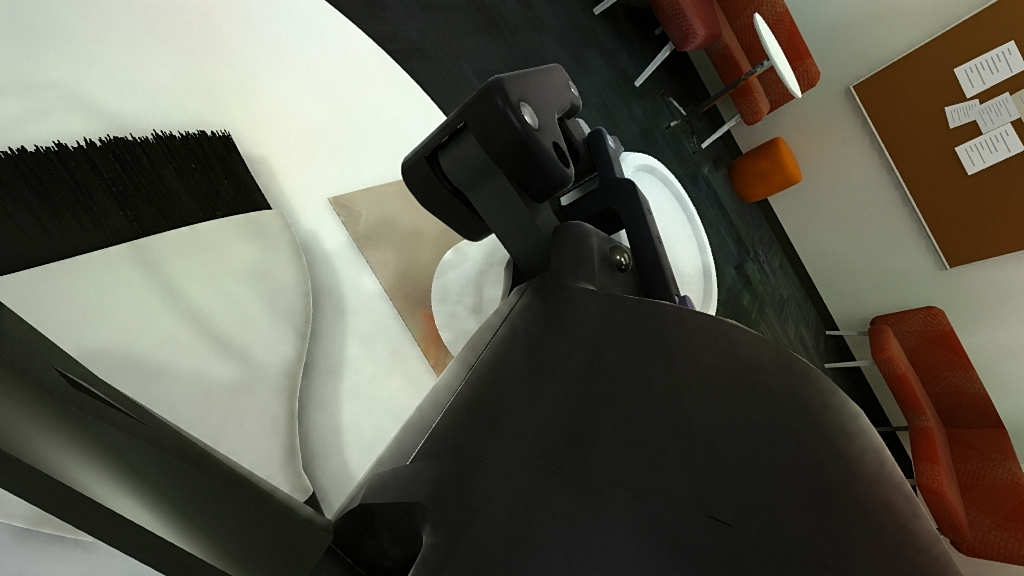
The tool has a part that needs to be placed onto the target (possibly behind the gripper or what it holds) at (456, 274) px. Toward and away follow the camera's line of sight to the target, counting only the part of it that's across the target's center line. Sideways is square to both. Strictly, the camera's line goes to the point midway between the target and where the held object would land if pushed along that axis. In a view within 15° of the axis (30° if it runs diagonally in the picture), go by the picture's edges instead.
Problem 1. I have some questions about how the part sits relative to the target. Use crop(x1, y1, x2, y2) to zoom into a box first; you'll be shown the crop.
crop(180, 6, 750, 576)
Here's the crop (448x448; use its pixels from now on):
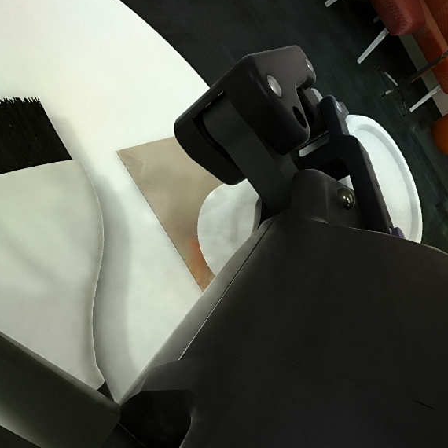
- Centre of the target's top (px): [217, 211]
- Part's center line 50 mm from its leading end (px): [289, 220]
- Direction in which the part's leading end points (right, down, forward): [-0.63, 0.26, 0.73]
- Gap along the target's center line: 44 mm
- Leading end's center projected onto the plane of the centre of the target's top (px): [220, 248]
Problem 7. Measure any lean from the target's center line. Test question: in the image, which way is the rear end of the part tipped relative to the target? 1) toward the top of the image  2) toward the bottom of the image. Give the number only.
2
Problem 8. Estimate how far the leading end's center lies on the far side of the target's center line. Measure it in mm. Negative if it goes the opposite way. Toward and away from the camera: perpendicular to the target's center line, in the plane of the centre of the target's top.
-19
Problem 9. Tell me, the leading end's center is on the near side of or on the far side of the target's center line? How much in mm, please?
Near side, 19 mm
